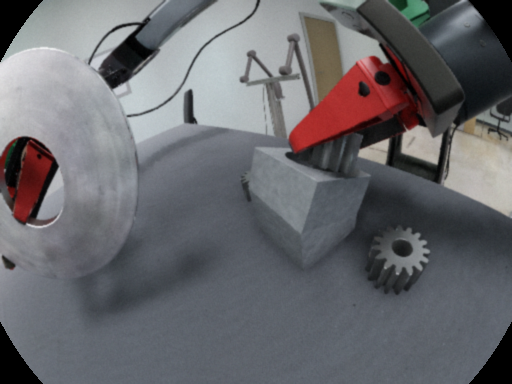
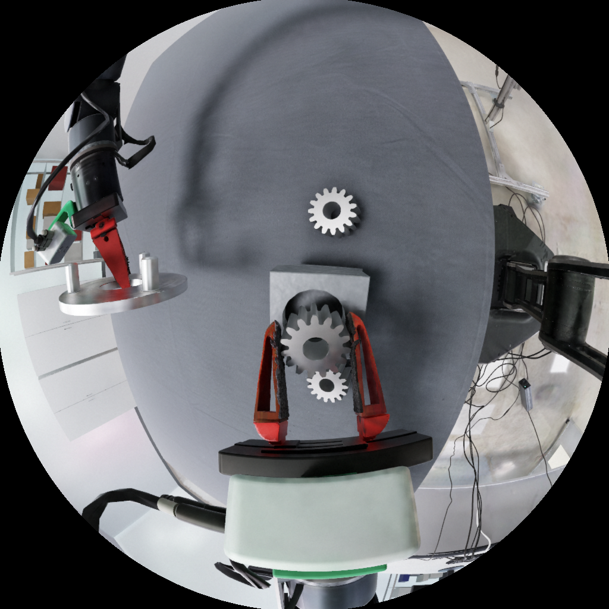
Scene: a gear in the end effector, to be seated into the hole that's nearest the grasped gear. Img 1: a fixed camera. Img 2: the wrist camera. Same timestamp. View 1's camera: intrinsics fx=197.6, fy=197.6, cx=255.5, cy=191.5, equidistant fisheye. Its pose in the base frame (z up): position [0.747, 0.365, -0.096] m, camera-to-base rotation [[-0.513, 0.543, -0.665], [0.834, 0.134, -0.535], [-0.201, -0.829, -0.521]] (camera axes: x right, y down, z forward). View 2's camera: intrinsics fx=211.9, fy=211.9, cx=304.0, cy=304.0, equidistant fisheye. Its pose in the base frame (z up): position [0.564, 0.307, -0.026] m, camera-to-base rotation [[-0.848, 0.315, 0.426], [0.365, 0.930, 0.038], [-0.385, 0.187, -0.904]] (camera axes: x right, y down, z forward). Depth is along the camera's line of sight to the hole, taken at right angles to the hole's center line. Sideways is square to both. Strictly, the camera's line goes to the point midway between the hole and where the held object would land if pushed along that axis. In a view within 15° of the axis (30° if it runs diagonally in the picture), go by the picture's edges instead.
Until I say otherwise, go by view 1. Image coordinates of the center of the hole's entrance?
(314, 160)

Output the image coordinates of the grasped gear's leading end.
(324, 162)

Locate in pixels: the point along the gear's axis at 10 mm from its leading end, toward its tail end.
(327, 148)

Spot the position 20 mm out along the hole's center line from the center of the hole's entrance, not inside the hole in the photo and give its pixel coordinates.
(320, 133)

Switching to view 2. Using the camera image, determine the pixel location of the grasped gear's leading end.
(314, 332)

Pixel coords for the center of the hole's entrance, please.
(313, 320)

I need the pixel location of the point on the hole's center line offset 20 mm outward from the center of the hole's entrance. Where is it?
(314, 333)

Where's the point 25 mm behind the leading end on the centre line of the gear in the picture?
(315, 349)

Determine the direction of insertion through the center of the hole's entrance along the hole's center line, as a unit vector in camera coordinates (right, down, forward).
[0.04, -0.30, 0.95]

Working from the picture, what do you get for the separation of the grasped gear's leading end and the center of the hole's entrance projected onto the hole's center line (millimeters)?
2 mm

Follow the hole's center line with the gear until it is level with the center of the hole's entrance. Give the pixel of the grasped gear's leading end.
(314, 331)

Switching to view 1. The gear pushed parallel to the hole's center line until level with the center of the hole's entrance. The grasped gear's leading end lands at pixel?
(323, 164)

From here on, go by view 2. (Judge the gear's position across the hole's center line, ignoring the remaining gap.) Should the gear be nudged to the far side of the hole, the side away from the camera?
No

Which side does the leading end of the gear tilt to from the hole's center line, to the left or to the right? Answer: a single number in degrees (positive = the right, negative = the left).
-0.8
